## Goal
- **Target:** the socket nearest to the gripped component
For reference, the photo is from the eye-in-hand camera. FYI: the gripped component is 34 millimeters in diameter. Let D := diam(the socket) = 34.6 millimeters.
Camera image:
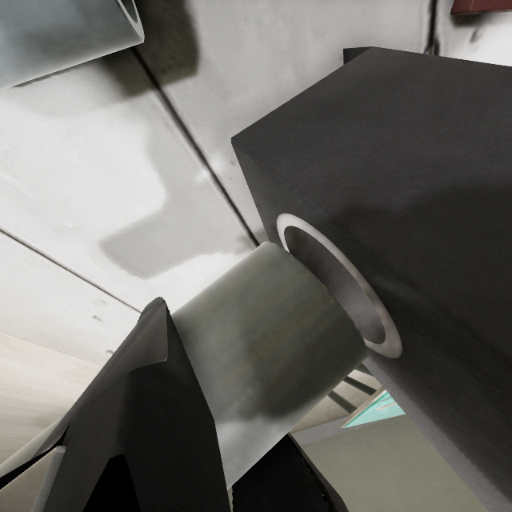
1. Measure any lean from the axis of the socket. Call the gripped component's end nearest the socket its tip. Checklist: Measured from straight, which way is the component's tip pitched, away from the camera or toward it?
The tip is pitched 2.2° away from the camera.
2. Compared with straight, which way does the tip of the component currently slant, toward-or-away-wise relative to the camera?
Away from the camera
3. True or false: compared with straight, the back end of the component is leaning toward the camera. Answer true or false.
true
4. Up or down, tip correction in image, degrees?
Down 3.7°
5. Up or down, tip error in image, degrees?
Up 3.7°
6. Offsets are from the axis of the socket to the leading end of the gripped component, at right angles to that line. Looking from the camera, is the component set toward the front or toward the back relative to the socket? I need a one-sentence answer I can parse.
It is set toward the front.
